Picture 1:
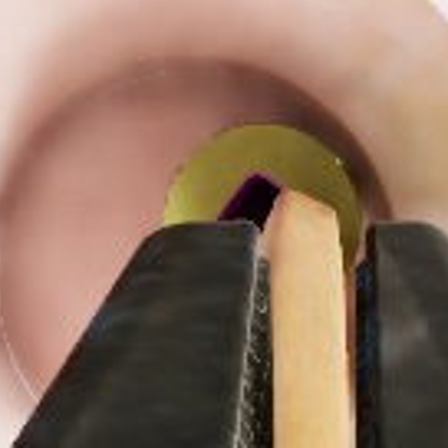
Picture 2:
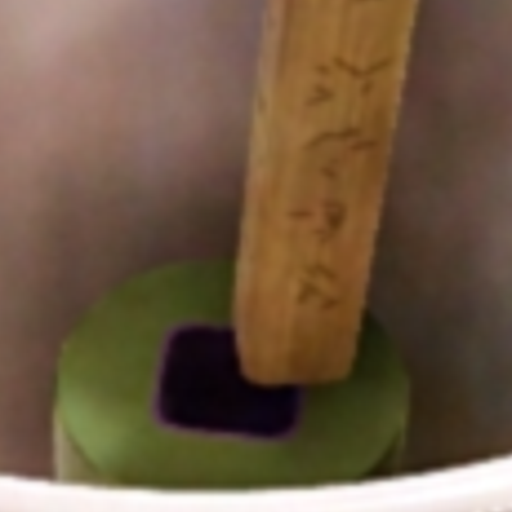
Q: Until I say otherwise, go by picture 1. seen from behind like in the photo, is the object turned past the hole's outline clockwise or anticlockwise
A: anticlockwise
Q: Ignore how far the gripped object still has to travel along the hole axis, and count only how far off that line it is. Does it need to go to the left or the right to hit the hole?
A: left
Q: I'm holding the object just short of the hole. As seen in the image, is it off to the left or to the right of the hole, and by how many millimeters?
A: To the right, 4.1 mm
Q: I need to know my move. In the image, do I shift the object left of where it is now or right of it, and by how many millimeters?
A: Left of it, 4.1 mm
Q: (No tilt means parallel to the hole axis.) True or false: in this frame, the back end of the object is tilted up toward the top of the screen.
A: False
